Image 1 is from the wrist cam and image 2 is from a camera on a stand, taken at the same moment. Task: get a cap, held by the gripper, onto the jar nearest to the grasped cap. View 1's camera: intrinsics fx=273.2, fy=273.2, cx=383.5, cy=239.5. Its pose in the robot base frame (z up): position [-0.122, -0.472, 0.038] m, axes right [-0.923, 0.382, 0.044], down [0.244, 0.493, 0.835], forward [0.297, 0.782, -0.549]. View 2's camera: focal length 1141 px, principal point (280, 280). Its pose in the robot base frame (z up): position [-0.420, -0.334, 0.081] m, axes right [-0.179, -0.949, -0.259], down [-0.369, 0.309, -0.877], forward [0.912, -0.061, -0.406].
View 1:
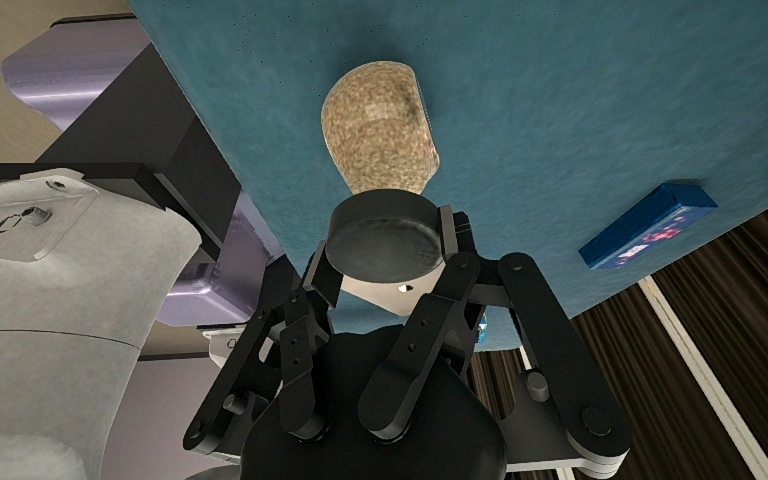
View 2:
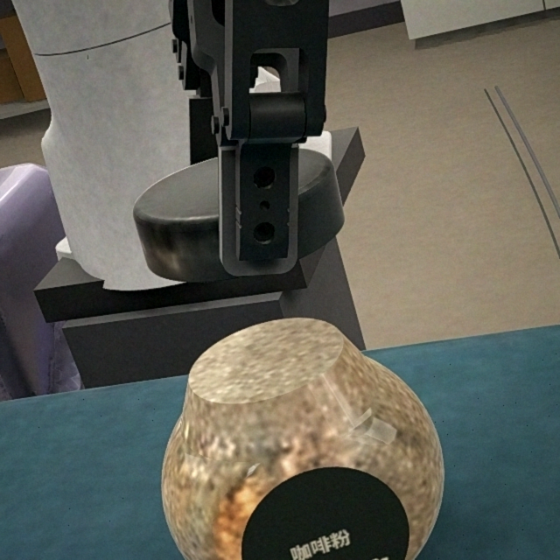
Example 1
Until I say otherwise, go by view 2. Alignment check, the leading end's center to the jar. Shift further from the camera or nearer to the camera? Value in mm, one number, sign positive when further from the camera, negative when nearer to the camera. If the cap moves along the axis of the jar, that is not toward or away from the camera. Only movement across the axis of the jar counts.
-1.4
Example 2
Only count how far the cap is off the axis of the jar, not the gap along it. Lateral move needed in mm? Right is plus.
-5.3 mm
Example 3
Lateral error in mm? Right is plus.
5.3 mm
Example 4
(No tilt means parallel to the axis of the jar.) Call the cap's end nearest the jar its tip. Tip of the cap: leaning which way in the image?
Left
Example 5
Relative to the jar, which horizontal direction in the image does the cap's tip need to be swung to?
Right
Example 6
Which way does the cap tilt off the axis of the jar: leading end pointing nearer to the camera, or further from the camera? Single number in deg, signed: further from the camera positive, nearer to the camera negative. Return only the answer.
-1.0
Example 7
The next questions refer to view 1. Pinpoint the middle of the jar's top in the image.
(387, 181)
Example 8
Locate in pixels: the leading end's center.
(386, 229)
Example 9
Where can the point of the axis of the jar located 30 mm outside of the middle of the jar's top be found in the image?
(390, 216)
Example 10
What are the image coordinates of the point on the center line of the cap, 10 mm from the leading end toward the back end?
(386, 243)
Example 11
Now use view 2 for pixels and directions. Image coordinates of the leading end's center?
(245, 237)
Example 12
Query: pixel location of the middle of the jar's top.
(265, 358)
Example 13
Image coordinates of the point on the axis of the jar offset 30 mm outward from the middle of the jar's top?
(241, 280)
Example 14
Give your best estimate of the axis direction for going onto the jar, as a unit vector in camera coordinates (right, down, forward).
[0.26, 0.88, 0.41]
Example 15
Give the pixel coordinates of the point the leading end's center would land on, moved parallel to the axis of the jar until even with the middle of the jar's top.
(280, 351)
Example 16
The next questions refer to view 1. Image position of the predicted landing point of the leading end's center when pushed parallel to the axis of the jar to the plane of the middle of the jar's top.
(382, 176)
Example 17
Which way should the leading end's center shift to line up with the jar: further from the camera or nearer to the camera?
further
